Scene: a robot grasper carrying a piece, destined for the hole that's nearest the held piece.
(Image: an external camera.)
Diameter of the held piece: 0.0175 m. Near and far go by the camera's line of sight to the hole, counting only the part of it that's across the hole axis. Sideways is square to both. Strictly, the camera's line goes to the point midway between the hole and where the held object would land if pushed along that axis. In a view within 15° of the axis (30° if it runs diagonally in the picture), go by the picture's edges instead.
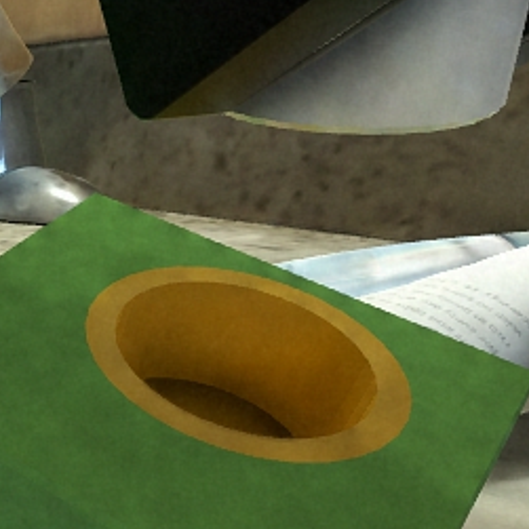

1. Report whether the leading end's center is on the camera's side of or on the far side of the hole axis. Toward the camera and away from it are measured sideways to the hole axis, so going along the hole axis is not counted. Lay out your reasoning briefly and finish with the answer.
Leading end at [340, 101], hole at [241, 351]
Gap along the axis ≈ 22.6 mm
Pushed straight in, it lands at [219, 367]
Its miss has a component of 22.3 px towards the camera
Scale that way ≈ 6.81 px/mm
Offset = 22.3 / 6.81 = 3.3 mm
Final answer: camera's side
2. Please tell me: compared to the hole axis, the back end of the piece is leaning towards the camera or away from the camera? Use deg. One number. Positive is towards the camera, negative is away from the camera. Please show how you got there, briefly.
If it were straight, the piece would be seen about 71° from end-on
It's seen about 78° from end-on
Its back end leans 78 - 71 = 7° away from the camera, so its leading end points towards the camera
Final answer: -7
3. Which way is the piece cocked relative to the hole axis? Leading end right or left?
right
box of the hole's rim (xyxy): [115, 281, 377, 438]
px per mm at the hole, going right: 12.9
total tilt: 12°
